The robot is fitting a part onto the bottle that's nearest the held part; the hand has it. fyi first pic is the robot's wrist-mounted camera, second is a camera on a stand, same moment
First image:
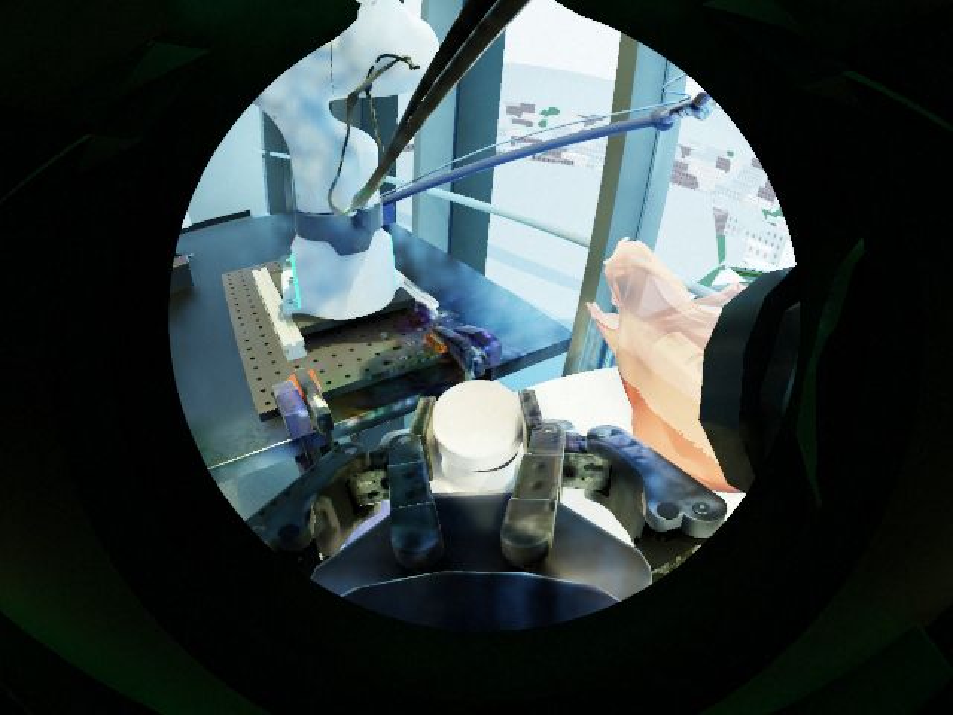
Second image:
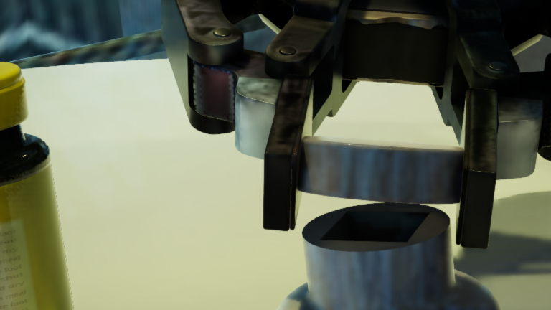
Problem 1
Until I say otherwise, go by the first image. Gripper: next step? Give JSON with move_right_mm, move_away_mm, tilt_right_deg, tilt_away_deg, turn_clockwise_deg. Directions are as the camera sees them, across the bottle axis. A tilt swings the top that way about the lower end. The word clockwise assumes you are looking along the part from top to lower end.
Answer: {"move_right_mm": 1.7, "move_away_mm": 0.1, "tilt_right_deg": 7, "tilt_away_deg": 15, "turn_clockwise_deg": 0}
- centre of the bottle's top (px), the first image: [481, 443]
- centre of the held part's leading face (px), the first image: [478, 431]
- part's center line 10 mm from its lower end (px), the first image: [477, 418]
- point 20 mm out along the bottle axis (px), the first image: [485, 410]
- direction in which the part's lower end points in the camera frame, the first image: [0.06, 0.66, 0.75]
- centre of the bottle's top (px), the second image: [375, 225]
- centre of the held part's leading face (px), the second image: [379, 195]
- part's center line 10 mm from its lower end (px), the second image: [383, 152]
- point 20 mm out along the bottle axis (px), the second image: [367, 143]
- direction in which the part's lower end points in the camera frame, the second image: [-0.07, 1.00, 0.05]
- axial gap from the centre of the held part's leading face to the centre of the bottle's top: 8 mm
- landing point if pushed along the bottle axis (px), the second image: [382, 225]
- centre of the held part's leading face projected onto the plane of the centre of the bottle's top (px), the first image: [477, 442]

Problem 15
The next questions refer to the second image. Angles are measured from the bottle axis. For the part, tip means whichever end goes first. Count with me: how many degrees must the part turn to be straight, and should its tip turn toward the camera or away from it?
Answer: 13 degrees, away from the camera.

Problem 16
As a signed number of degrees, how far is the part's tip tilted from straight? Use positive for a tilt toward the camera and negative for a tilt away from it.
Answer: +13°
